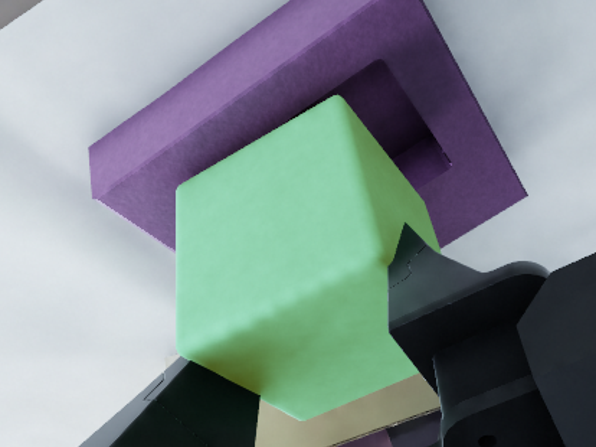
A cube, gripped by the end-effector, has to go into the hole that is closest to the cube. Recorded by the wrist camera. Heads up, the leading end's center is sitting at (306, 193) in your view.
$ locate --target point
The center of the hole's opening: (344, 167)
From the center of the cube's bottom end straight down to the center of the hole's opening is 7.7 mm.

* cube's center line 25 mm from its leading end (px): (316, 252)
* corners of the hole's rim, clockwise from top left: (217, 168), (381, 56), (454, 166), (315, 253)
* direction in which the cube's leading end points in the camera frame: [-0.16, -0.74, 0.66]
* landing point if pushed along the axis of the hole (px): (300, 177)
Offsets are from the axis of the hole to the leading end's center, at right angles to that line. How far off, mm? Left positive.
15 mm
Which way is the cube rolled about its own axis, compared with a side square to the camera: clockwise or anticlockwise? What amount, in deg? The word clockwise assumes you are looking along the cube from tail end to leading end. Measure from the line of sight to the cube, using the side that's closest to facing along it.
26 degrees anticlockwise
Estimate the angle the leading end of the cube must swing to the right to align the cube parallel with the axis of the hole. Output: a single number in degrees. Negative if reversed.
-8
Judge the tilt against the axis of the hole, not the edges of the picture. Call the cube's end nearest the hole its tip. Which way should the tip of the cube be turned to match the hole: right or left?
Left
